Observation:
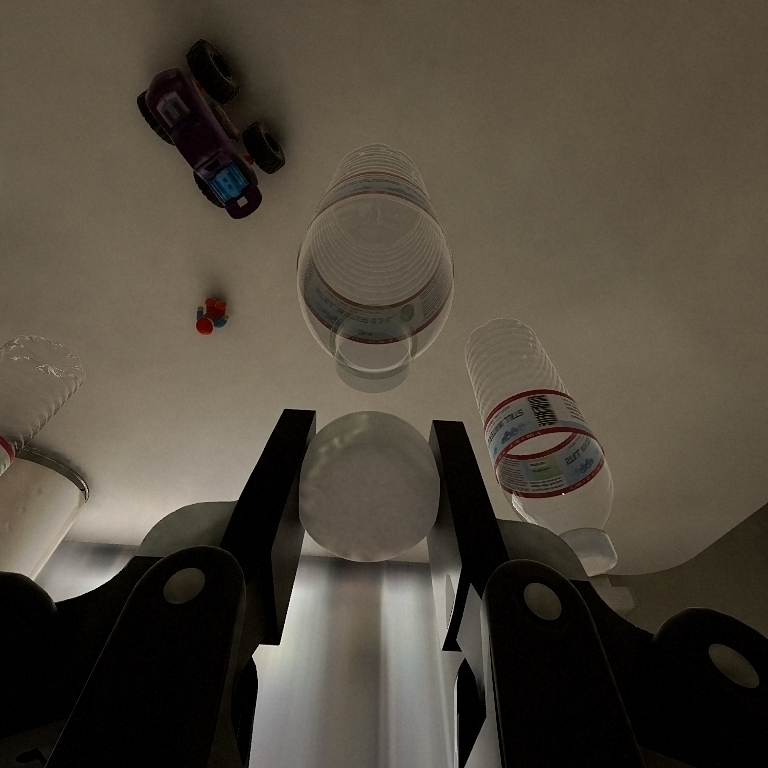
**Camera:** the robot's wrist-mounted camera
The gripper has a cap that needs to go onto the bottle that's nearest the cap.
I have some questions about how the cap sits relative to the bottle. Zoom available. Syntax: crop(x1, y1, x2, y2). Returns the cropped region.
crop(180, 240, 530, 590)
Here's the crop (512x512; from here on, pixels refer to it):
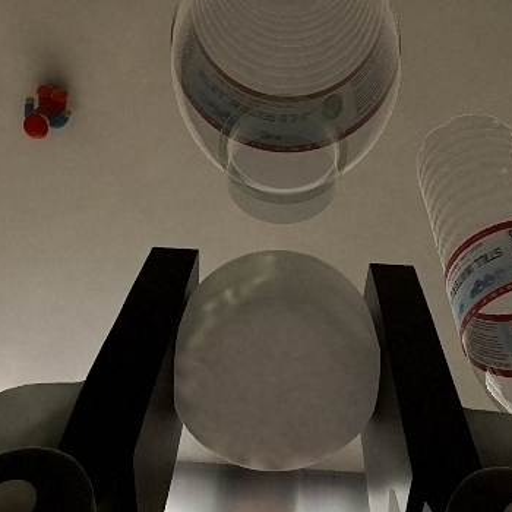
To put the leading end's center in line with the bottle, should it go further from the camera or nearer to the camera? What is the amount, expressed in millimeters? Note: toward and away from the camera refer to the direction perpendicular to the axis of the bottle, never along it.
nearer, 1 mm
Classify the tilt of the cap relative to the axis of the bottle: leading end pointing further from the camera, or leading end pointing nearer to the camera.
further
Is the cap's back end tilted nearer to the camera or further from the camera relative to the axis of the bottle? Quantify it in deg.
nearer, 26°
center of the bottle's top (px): (282, 181)
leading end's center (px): (276, 341)
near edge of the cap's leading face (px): (280, 248)
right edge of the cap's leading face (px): (373, 344)
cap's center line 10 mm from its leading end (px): (275, 377)
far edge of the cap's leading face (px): (273, 426)
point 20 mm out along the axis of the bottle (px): (278, 251)
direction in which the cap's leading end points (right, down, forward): [-0.02, -0.23, 0.97]
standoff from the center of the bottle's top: 39 mm
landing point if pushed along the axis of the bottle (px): (283, 184)
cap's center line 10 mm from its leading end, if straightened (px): (274, 403)
